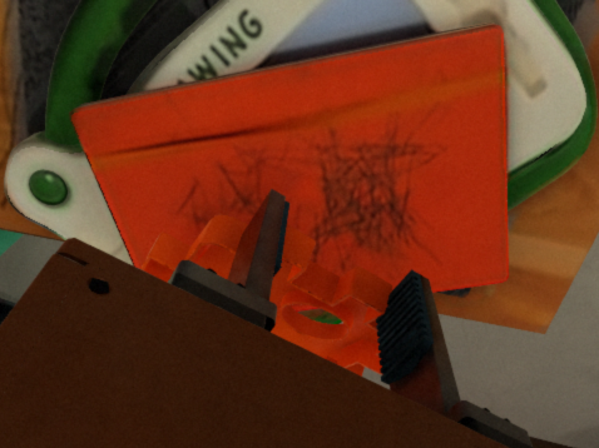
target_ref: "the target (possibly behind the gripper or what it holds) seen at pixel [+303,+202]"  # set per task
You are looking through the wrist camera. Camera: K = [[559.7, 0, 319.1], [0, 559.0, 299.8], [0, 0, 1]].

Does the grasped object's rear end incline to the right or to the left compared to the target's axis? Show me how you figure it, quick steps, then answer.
Leading end at [280, 301]
10 mm back along its center line: [273, 318]
If it were straight, that would be at [278, 312]
The difference has a component of 4.1 px to the left
At about 2.16 px/mm, that's 4.1 / 2.16 = 1.9 mm
Its rear end leans asin(1.9 / 10) = 11° that way, so its leading end points to the right
So: left
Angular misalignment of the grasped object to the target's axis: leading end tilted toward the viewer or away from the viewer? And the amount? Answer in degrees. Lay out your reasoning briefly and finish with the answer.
Leading end at [280, 301]
10 mm back along its center line: [273, 318]
If it were straight, that would be at [278, 312]
The difference has a component of 8.8 px away from the viewer
At about 1.78 px/mm, that's 8.8 / 1.78 = 4.9 mm
Its rear end leans asin(4.9 / 10) = 29° that way, so its leading end points toward the viewer
So: 29° toward
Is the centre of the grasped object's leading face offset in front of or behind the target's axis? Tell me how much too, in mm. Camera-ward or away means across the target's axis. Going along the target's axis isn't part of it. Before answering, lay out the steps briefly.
Leading end at [280, 301], target at [303, 202]
Gap along the axis ≈ 55.1 mm
Pushed straight on, it lands at [288, 248]
Its miss has a component of 47.6 px away from the viewer
Scale that way ≈ 1.67 px/mm
Offset = 47.6 / 1.67 = 28.5 mm
So: 28.5 mm behind
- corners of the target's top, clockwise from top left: [65, 110], [505, 22], [508, 281], [158, 332]
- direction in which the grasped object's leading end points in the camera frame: [0.28, -0.84, 0.47]
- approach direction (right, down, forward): [0.02, -0.53, 0.85]
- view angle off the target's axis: 22°
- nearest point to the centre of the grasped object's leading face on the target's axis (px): [297, 249]
